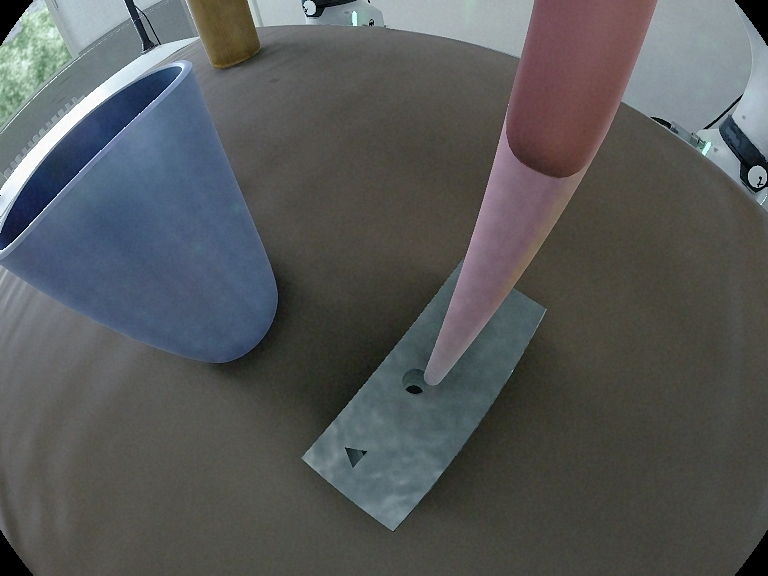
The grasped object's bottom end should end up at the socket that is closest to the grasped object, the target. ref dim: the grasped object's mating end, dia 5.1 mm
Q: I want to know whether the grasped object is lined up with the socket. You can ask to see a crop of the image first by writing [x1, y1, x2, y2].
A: [360, 320, 460, 420]
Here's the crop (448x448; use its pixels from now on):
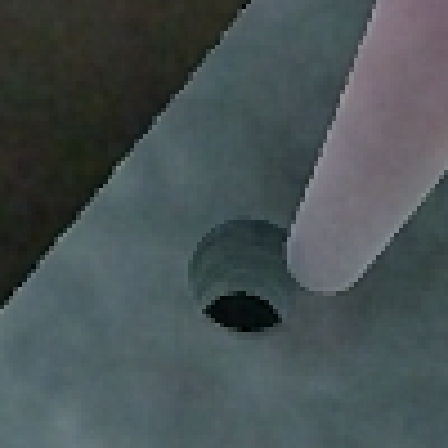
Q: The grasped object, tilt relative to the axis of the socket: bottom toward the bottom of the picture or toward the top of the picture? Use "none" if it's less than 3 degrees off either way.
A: none
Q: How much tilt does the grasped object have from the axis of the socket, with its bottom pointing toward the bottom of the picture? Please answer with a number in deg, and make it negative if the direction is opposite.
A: -1
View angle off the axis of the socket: 11 degrees
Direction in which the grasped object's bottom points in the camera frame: [0.04, 0.45, 0.89]
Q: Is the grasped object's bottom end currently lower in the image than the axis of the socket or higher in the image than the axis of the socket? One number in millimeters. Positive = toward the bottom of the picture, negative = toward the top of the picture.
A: -1
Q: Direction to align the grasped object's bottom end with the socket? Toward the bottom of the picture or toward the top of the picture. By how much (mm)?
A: Down, 1 mm
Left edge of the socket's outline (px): x=188, y=275
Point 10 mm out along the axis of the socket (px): x=252, y=238
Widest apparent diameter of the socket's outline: 118 px
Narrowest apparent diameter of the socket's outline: 113 px
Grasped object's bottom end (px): x=323, y=258
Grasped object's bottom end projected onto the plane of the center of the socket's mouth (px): x=321, y=262
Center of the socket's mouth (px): x=247, y=273
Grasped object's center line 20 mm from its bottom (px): x=368, y=180
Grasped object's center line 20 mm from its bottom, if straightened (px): x=355, y=172
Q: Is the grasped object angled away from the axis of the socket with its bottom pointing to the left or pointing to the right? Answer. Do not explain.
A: Left
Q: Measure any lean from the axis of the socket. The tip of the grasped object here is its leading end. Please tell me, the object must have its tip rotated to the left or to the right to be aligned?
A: To the right.
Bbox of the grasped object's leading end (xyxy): [285, 221, 360, 296]
